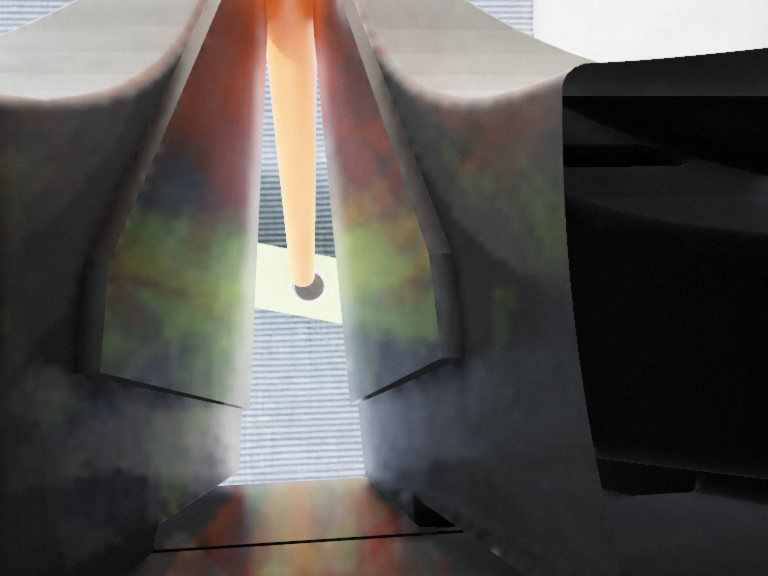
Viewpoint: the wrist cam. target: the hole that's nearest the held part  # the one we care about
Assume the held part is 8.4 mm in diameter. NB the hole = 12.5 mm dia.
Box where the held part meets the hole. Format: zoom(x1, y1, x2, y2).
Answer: zoom(260, 220, 360, 320)
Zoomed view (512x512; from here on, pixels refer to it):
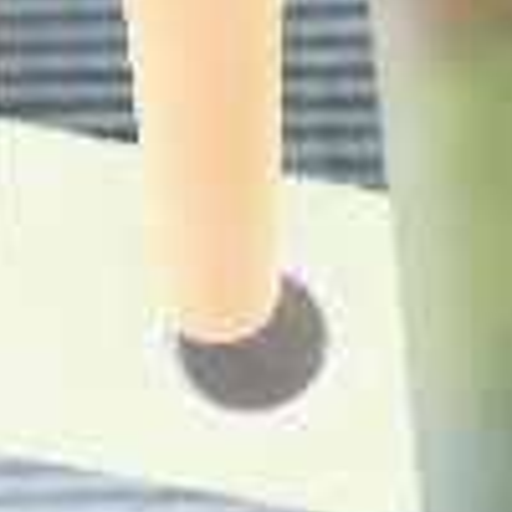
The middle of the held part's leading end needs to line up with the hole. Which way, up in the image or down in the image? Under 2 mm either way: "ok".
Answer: Down
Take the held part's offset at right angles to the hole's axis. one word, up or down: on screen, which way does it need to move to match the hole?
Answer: down
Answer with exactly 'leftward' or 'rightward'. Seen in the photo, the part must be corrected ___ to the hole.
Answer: rightward
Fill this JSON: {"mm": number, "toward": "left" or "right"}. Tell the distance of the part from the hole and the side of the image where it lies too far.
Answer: {"mm": 1.8, "toward": "left"}
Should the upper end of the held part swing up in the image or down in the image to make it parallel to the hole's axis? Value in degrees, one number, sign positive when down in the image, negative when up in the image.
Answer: 14
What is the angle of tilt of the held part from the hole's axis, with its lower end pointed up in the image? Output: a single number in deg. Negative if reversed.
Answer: -14
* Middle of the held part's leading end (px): (218, 286)
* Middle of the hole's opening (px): (248, 330)
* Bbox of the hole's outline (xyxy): [164, 247, 331, 413]
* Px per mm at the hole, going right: 13.4
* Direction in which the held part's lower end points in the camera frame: [-0.10, 0.26, 0.96]
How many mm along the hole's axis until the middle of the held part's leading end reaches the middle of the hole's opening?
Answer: Unclear when looking along the axis: about 6 to 34 mm. A look from the side would settle it.
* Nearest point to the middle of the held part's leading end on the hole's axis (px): (243, 323)
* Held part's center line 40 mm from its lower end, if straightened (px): (204, 263)
